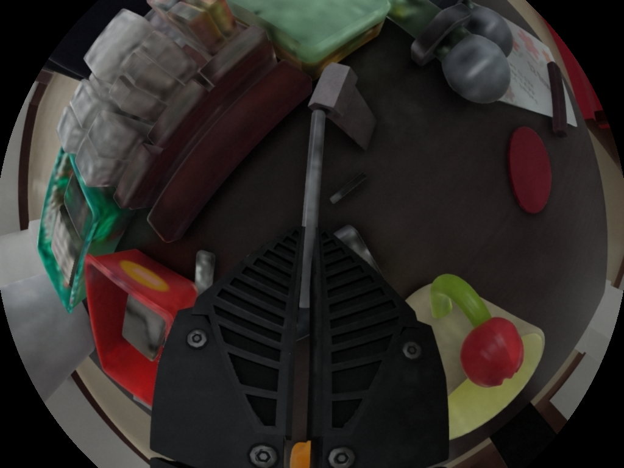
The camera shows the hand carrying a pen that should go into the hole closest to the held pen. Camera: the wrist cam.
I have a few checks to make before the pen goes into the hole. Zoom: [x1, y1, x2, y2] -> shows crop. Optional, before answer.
[270, 60, 370, 160]
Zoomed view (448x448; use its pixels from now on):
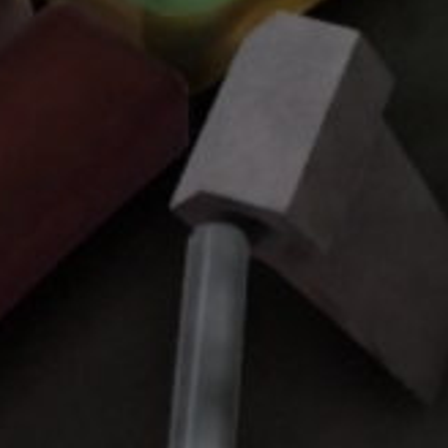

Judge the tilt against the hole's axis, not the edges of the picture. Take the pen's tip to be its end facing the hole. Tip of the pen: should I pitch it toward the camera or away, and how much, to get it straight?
Toward, 15°

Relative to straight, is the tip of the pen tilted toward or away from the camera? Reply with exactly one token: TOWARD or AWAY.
AWAY

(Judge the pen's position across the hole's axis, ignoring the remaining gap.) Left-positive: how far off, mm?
3 mm

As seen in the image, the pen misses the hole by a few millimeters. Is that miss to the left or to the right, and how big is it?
To the left, 3 mm

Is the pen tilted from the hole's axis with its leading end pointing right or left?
Left

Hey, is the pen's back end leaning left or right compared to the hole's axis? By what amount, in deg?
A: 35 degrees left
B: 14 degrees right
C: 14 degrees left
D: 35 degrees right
B
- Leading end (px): [218, 236]
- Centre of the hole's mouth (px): [246, 230]
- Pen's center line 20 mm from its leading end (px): [206, 395]
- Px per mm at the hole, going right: 9.2
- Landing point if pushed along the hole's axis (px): [224, 222]
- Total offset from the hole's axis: 3 mm
